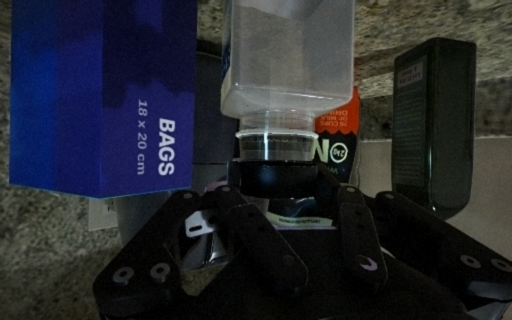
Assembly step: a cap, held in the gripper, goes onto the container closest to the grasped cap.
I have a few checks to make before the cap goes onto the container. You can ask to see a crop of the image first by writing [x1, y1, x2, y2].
[240, 110, 360, 230]
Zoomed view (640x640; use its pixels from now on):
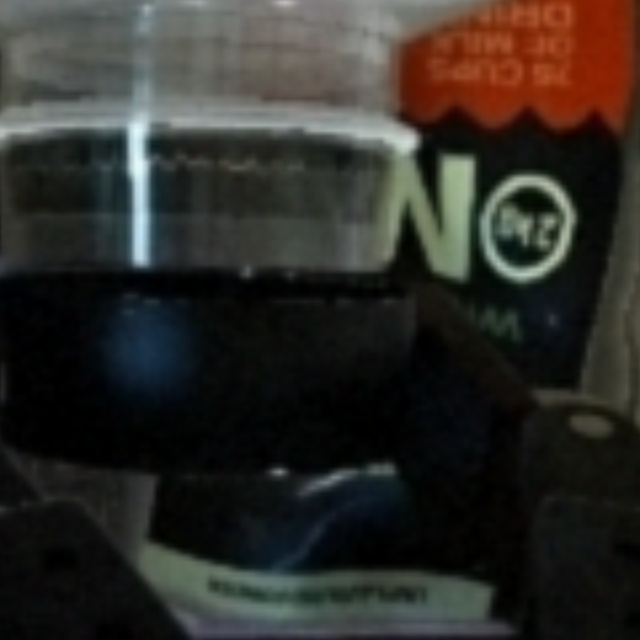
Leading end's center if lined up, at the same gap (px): [190, 284]
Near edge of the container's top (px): [190, 265]
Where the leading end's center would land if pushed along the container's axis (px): [195, 267]
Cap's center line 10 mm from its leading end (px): [192, 362]
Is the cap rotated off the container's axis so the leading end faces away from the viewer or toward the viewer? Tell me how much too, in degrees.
3° toward
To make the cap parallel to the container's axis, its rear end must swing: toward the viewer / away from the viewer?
Toward
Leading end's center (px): [195, 285]
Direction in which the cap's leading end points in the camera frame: [0.03, -1.00, -0.05]
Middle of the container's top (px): [190, 267]
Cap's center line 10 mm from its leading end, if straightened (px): [193, 362]
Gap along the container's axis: 0.0023 m
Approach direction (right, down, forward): [0.03, -1.00, 0.01]
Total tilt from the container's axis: 3°
